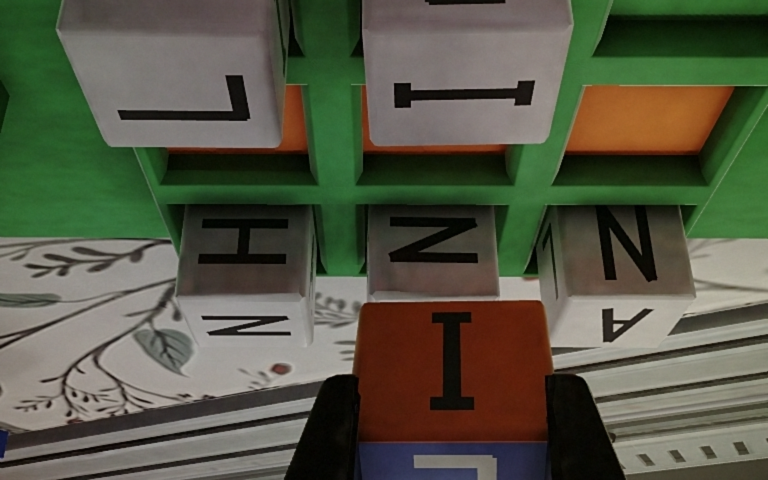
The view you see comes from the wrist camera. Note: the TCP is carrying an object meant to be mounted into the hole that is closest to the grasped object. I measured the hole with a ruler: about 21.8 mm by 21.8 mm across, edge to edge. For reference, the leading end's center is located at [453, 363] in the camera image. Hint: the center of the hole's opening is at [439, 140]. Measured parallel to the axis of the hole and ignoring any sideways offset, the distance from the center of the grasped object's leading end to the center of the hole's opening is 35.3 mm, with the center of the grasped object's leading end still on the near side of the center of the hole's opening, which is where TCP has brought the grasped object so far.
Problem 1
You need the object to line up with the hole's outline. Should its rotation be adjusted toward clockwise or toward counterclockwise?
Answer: It should be adjusted toward clockwise.
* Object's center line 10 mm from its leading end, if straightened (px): [457, 449]
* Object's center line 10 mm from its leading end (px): [453, 428]

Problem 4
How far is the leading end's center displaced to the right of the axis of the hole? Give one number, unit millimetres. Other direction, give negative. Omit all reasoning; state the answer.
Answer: 1

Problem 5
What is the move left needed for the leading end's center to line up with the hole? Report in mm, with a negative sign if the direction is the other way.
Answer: 1

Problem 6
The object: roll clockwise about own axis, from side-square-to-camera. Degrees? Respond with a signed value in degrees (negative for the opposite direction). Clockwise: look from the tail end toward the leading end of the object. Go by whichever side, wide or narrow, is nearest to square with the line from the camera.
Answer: -1
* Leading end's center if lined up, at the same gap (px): [448, 381]
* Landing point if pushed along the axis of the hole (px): [442, 114]

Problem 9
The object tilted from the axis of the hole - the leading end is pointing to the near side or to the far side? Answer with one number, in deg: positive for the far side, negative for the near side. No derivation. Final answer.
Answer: 26

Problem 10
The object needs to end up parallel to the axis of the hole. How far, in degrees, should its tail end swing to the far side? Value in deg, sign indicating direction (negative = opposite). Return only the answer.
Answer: 26

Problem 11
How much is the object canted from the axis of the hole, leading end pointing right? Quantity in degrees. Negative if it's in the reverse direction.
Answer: 1

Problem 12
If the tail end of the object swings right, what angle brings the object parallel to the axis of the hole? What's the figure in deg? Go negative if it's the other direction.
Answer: 1
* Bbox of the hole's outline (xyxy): [353, 86, 536, 185]
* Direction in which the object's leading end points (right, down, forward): [0.06, -0.57, 0.82]

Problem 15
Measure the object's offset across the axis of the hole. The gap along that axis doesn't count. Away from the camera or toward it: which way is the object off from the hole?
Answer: toward
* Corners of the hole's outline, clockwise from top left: [353, 86], [536, 87], [512, 185], [356, 185]
